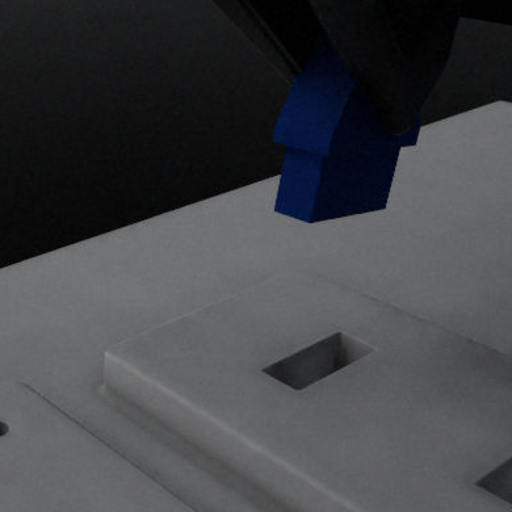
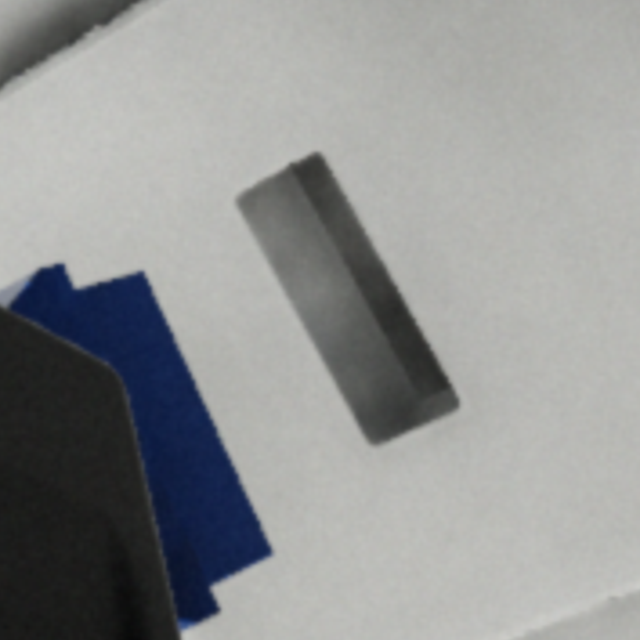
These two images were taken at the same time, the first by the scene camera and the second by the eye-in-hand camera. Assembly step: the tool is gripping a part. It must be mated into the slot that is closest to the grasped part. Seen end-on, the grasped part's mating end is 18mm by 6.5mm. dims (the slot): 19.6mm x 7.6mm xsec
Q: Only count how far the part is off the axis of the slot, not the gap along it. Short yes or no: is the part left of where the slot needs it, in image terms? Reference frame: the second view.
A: Yes
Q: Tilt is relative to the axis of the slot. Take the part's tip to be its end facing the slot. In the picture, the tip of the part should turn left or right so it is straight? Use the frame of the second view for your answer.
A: left
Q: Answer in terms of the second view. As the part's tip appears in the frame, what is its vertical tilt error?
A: Tip tilted down
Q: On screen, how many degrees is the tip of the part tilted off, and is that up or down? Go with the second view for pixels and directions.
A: 6°, down
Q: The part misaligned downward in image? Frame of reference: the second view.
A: Yes
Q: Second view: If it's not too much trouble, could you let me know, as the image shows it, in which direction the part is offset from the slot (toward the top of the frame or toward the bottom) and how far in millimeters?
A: Toward the bottom of the frame, 1.4 mm
